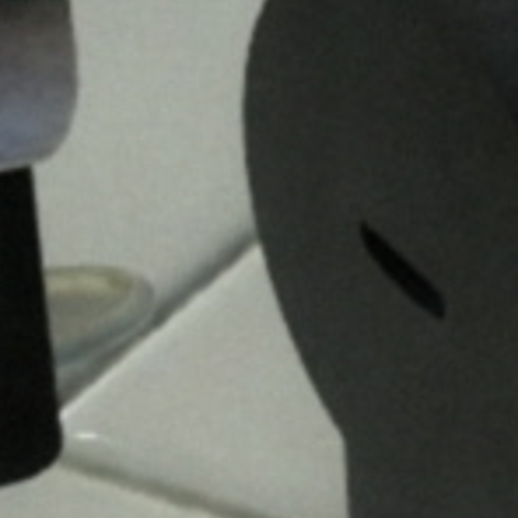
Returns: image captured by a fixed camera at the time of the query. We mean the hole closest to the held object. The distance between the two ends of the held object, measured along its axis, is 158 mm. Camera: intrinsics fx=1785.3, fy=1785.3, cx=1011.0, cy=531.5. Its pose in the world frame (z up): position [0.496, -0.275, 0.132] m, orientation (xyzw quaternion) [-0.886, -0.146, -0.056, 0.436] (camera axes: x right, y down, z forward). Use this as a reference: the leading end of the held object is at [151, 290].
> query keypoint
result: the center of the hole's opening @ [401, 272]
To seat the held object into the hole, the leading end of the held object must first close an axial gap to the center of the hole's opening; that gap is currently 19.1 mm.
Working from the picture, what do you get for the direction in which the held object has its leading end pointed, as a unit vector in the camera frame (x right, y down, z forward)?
[0.69, -0.35, 0.64]
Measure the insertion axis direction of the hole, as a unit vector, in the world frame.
[0.52, 0.86, 0.00]
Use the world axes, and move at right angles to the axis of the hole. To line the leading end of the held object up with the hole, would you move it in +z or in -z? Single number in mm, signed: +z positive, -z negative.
-4.0
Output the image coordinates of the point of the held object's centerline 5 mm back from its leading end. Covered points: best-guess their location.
[76, 310]
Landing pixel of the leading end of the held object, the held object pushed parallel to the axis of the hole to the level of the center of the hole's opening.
[403, 228]
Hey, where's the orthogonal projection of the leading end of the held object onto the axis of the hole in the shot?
[154, 338]
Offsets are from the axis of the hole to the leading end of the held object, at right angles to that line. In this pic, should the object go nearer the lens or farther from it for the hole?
Farther
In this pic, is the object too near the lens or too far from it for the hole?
Too near
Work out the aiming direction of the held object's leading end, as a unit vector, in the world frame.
[0.53, 0.85, 0.02]
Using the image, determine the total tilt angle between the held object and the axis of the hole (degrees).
2
